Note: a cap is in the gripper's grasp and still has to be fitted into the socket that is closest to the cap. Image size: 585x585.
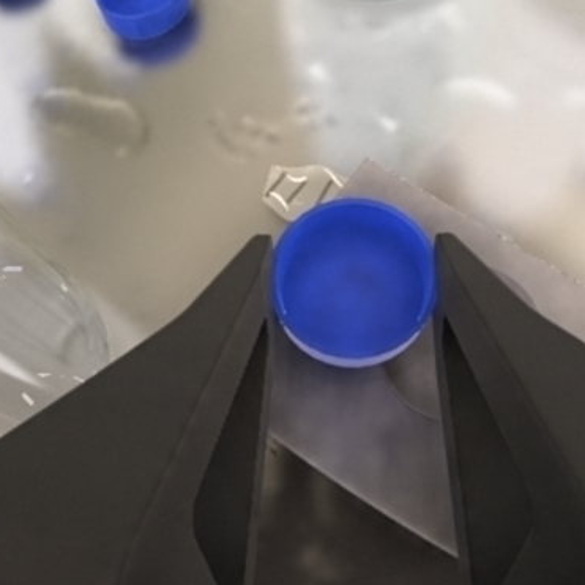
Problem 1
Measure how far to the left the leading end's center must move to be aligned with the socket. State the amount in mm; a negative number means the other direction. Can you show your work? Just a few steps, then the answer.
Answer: Leading end at [352, 292], socket at [462, 340]
Gap along the axis ≈ 3.0 mm
Pushed straight in, it lands at [353, 297]
Its miss has a component of 117.9 px to the left
Scale that way ≈ 5.27 px/mm
Offset = 117.9 / 5.27 = 22.4 mm
=> -22.4

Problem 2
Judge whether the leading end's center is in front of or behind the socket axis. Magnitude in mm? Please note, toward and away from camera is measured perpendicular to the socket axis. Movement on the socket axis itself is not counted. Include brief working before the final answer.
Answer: Leading end at [352, 292], socket at [462, 340]
Gap along the axis ≈ 3.0 mm
Pushed straight in, it lands at [353, 297]
Its miss has a component of 13.9 px away from the viewer
Scale that way ≈ 5.02 px/mm
Offset = 13.9 / 5.02 = 2.8 mm
=> behind, 2.8 mm

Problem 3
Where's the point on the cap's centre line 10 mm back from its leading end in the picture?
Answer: [353, 277]

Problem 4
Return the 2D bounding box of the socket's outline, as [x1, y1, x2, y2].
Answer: [377, 262, 544, 423]
